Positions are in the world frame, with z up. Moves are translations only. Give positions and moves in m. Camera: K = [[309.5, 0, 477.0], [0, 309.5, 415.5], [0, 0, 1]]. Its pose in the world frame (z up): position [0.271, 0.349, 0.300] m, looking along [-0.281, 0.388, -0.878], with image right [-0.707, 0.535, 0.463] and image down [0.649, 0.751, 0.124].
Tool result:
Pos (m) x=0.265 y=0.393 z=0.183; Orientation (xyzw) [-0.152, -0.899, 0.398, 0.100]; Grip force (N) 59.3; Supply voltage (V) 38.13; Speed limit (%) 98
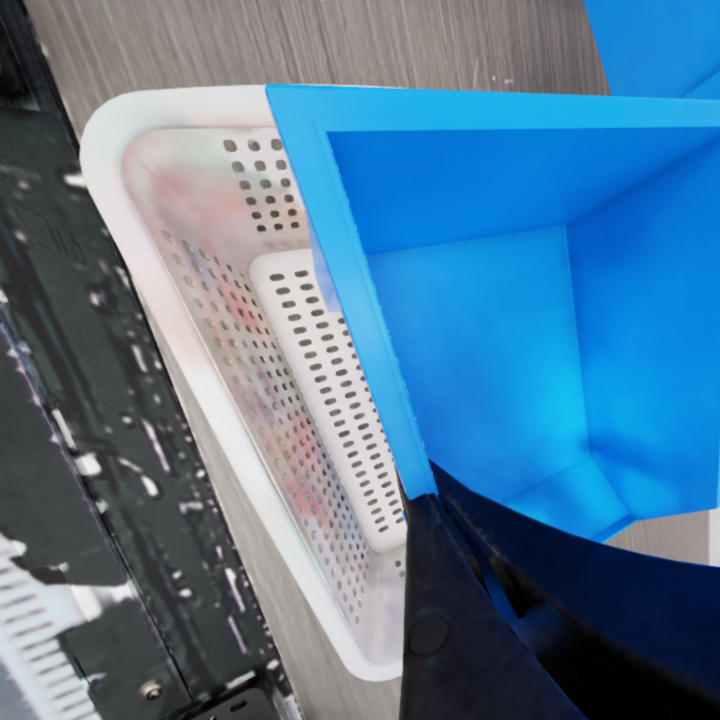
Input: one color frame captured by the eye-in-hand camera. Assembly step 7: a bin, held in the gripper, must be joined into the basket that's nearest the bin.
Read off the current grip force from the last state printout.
59.3 N

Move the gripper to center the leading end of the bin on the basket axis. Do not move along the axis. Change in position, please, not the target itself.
x=0.020 y=-0.002 z=0.000
